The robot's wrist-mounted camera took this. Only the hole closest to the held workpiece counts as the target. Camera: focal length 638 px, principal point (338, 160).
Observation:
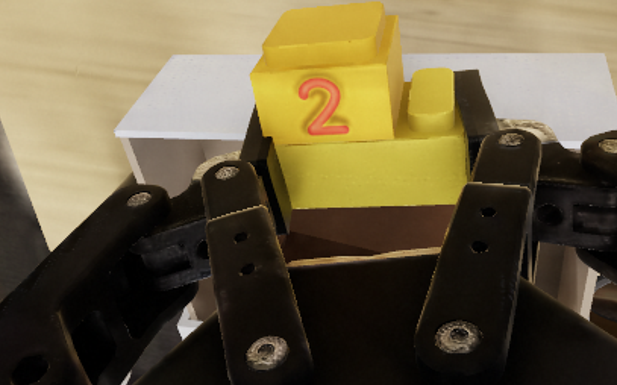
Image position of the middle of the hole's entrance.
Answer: (351, 287)

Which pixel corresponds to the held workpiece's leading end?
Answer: (377, 172)

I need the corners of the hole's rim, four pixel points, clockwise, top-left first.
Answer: (286, 229), (434, 264), (427, 353), (258, 313)

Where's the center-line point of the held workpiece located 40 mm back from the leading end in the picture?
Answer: (359, 32)

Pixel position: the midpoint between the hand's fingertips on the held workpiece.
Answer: (372, 110)

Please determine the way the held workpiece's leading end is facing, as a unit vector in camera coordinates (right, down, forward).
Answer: [0.14, 0.85, 0.51]

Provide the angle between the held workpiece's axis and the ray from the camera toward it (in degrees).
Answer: 58°

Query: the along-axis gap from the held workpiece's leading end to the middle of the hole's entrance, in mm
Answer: 43.5 mm

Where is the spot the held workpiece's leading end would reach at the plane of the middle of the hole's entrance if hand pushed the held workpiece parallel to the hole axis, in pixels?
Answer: (351, 274)

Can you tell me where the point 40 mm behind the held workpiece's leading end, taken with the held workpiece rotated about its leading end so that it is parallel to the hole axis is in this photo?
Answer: (410, 44)

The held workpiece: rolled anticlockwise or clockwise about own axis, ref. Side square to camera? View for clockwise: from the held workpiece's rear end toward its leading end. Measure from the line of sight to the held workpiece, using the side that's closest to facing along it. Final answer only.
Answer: Clockwise

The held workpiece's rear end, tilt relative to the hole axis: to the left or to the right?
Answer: Left

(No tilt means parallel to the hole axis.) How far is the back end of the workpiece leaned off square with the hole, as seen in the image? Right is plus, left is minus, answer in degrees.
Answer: -18°

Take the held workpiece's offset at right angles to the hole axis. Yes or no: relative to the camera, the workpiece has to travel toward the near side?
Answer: Yes

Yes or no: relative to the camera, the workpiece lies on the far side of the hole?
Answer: Yes

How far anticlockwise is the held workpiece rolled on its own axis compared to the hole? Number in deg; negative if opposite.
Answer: +1

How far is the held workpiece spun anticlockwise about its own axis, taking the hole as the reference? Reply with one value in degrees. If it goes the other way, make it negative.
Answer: +1

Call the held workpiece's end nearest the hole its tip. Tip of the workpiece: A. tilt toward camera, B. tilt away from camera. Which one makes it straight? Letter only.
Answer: B

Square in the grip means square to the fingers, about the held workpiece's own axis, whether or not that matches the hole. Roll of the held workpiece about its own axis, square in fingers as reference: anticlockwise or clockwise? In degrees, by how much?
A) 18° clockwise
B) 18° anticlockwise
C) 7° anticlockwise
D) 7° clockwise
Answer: D

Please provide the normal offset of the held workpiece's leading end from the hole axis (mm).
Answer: 4.9 mm
